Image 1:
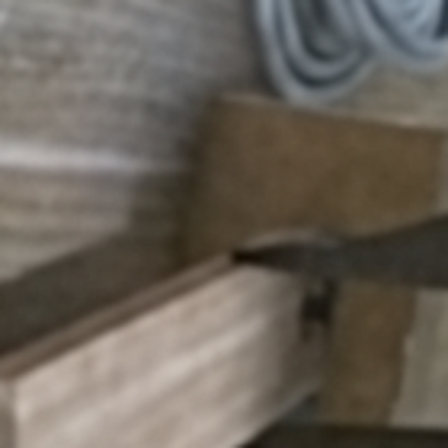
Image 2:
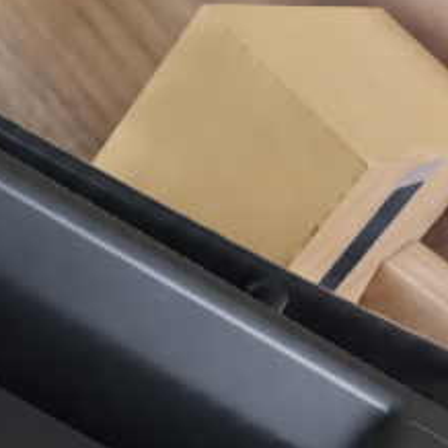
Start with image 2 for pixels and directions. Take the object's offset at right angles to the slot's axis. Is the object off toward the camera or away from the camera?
away from the camera

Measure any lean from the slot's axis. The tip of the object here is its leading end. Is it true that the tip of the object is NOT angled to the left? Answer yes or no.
no

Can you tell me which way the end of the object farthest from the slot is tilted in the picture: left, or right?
Right

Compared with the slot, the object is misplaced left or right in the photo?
Left
